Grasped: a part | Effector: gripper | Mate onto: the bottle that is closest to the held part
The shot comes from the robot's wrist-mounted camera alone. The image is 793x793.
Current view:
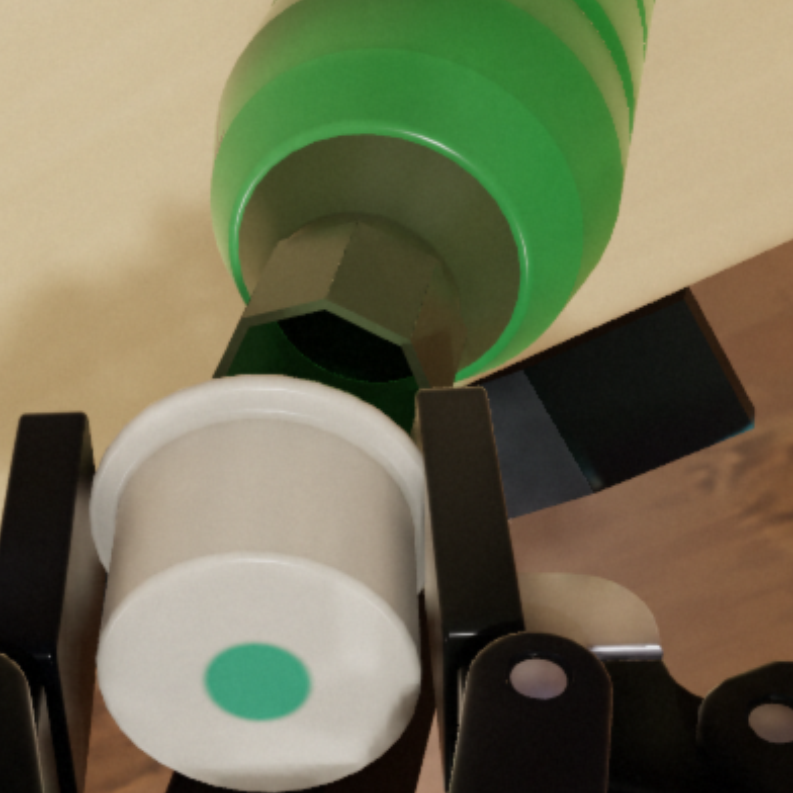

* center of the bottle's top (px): x=324, y=401
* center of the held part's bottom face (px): x=265, y=513
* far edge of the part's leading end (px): x=217, y=637
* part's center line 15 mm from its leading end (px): x=259, y=617
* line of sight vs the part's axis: 41°
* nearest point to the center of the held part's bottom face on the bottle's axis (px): x=243, y=608
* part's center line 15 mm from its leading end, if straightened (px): x=227, y=608
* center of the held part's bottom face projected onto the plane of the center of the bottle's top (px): x=345, y=314

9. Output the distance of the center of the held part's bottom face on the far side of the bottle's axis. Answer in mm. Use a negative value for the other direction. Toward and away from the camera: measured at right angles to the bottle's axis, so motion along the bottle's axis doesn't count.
-13

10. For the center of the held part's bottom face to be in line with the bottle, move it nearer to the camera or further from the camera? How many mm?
13 mm further
